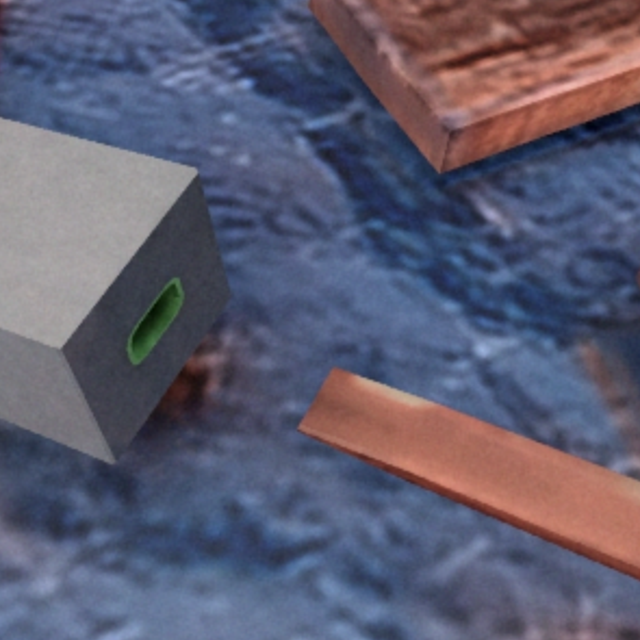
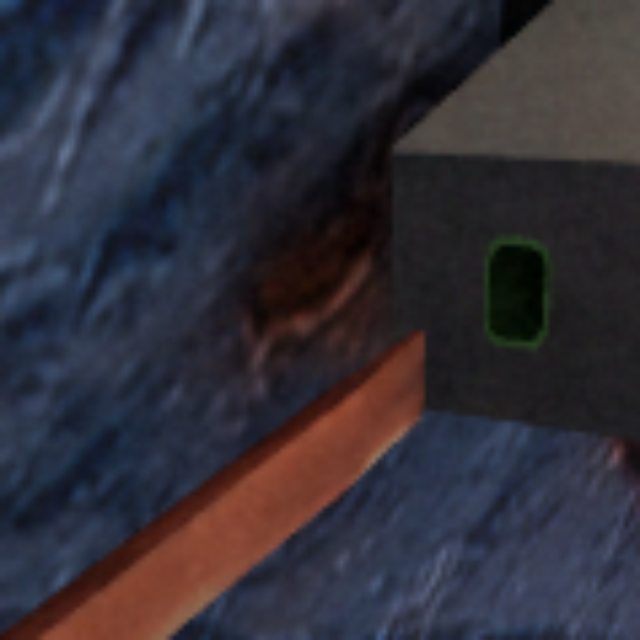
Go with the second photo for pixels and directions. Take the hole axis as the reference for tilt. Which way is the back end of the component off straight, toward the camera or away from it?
Away from the camera, by 5.0°.

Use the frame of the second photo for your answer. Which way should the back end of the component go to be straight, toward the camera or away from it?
Toward the camera, by 5.0°.

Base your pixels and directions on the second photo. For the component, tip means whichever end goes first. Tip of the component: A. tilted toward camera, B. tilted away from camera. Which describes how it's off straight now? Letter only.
A

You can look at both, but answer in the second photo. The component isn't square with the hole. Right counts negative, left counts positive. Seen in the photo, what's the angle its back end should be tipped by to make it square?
-6.6°

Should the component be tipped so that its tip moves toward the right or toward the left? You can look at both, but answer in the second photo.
Its tip should move toward the left.

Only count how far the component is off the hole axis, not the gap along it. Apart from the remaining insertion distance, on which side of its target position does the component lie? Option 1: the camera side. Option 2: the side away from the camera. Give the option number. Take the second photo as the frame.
1

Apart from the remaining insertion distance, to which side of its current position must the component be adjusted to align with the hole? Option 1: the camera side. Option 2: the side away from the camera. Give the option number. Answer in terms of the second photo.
2
